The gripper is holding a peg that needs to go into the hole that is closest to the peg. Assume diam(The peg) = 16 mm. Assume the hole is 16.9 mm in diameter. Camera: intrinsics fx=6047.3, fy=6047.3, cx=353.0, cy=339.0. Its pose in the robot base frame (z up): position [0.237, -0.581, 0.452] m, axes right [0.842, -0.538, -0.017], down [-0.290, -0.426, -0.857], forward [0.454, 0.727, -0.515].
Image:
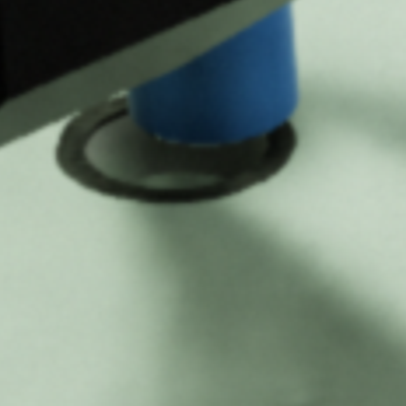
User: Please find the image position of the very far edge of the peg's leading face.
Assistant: [212, 67]
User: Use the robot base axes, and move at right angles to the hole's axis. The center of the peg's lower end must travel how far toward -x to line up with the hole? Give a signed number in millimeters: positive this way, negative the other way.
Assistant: 4.7
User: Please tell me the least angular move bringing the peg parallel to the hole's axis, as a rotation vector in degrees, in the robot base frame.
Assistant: [2, 2, 0]
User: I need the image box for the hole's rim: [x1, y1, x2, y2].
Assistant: [84, 99, 267, 188]
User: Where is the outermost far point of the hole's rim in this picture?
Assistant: [175, 99]
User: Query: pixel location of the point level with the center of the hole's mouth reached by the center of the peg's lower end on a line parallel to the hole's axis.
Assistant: [215, 126]
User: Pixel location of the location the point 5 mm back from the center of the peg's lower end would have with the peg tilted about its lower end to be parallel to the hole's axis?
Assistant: [212, 60]
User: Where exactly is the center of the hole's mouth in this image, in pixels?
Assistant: [176, 143]
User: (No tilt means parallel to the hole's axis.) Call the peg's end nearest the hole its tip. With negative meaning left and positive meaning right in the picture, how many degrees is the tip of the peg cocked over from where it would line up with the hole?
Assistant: 3°
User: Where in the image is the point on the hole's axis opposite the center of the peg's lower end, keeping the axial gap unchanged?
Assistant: [175, 124]
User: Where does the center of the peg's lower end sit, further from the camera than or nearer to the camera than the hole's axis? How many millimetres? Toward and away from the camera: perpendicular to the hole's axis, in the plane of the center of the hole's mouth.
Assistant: further, 3.0 mm
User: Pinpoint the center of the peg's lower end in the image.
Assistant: [214, 107]
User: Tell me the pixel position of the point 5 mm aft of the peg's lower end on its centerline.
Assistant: [210, 60]
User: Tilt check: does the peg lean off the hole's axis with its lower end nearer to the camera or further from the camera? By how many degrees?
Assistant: nearer, 1°
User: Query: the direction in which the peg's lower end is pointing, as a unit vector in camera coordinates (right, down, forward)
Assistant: [0.06, 0.86, 0.50]
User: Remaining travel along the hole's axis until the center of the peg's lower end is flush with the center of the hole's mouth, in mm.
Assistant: 2.1 mm
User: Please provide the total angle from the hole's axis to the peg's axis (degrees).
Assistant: 3°
